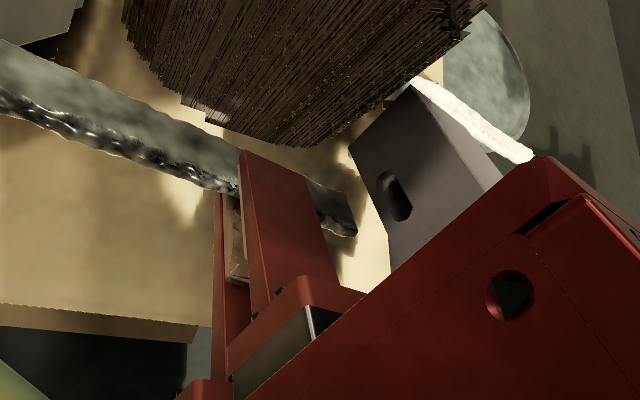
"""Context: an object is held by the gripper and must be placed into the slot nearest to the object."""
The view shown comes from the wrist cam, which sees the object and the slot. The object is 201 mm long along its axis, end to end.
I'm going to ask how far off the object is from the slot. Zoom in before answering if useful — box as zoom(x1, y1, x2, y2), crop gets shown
zoom(130, 70, 460, 400)
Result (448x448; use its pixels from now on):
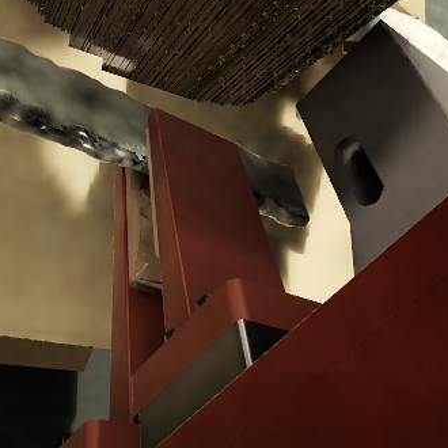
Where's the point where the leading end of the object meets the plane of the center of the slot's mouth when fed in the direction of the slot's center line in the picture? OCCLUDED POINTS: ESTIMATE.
(305, 202)
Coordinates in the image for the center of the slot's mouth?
(357, 170)
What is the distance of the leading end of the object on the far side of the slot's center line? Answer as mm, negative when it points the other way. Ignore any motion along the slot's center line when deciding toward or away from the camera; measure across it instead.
13
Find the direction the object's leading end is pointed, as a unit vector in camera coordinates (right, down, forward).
[0.78, 0.33, 0.53]
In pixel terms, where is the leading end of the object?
(298, 199)
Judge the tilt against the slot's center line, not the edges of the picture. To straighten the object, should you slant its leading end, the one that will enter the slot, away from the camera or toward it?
away
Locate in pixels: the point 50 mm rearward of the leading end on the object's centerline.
(143, 136)
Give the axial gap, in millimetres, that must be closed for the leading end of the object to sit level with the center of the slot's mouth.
3 mm
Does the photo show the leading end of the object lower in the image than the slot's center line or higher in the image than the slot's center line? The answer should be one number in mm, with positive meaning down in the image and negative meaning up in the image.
14
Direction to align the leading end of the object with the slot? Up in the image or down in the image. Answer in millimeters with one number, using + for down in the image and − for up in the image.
-14
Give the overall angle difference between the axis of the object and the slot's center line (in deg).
6°
